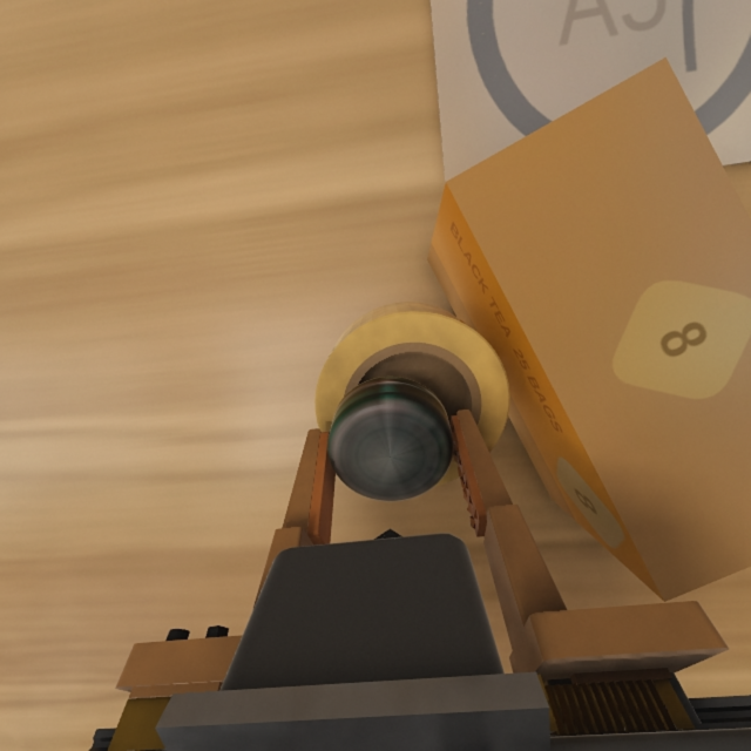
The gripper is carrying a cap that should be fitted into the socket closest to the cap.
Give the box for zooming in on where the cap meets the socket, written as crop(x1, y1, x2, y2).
crop(240, 260, 550, 570)
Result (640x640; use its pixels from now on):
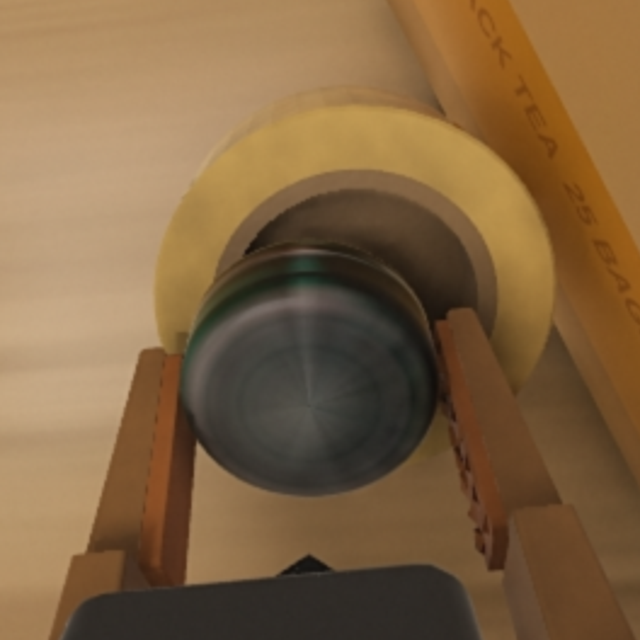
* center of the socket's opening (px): [353, 308]
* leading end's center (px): [309, 346]
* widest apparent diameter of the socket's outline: 248 px
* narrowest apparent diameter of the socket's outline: 224 px
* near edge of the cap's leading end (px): [293, 238]
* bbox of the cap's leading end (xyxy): [191, 238, 428, 441]
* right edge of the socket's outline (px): [478, 293]
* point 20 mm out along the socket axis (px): [365, 365]
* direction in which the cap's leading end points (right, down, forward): [0.02, -0.40, 0.92]
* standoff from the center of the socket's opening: 5 mm
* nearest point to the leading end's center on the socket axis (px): [356, 320]
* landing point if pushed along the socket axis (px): [308, 334]
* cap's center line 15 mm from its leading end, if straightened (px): [311, 393]

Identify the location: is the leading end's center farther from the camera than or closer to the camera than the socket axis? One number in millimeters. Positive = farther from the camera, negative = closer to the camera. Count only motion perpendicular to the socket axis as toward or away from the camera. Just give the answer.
+4

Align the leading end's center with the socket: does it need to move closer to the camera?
yes

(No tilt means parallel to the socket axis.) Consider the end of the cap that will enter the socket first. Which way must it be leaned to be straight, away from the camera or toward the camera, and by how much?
Away from the camera, 4°

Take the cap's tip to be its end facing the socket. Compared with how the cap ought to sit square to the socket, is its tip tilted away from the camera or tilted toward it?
Toward it
